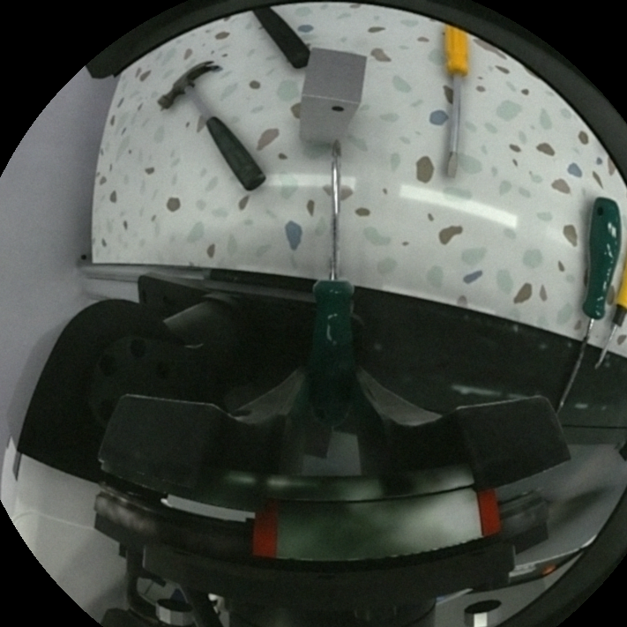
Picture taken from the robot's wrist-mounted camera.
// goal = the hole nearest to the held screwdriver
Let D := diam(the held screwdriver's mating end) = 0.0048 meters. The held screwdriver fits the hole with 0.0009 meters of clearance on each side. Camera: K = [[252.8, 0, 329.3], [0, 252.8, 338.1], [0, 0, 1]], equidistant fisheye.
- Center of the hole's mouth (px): (337, 108)
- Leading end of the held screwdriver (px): (336, 139)
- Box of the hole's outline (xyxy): [331, 105, 344, 111]
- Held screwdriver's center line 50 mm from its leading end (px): (334, 232)
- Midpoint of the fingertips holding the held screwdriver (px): (331, 360)
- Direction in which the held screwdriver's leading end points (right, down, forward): [0.02, -0.93, -0.37]
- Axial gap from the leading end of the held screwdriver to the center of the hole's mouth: 16.9 mm
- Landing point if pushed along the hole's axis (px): (340, 112)

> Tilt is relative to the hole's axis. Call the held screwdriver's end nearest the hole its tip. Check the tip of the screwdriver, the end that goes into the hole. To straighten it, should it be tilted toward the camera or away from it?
Toward the camera

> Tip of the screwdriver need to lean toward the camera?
Yes

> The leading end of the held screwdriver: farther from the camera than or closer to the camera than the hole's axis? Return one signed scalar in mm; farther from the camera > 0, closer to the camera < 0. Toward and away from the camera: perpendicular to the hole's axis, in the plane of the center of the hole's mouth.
3.9

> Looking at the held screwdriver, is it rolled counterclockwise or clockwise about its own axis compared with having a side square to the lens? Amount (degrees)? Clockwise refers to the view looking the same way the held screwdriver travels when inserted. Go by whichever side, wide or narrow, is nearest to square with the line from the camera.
Unclear from this view: probably between 38 degrees clockwise and 10 degrees counterclockwise. I'd look again from closer, or from another side.

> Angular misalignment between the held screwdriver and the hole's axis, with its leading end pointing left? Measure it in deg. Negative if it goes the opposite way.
6
